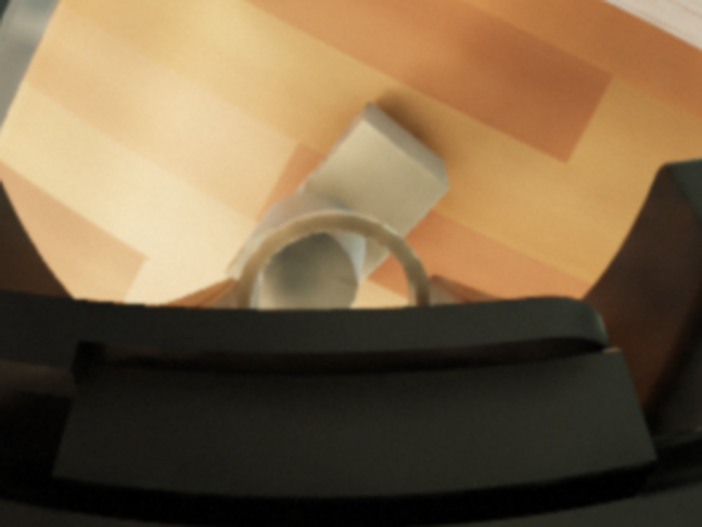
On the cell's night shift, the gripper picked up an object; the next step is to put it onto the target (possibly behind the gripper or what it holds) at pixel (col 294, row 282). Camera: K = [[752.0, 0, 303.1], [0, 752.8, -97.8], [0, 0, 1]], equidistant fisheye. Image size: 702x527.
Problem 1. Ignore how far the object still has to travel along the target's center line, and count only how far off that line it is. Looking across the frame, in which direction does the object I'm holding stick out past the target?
To the right.
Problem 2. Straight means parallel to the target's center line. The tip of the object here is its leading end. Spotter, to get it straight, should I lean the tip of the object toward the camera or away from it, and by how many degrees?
Toward the camera, 15°
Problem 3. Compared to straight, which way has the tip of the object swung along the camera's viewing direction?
Away from the camera
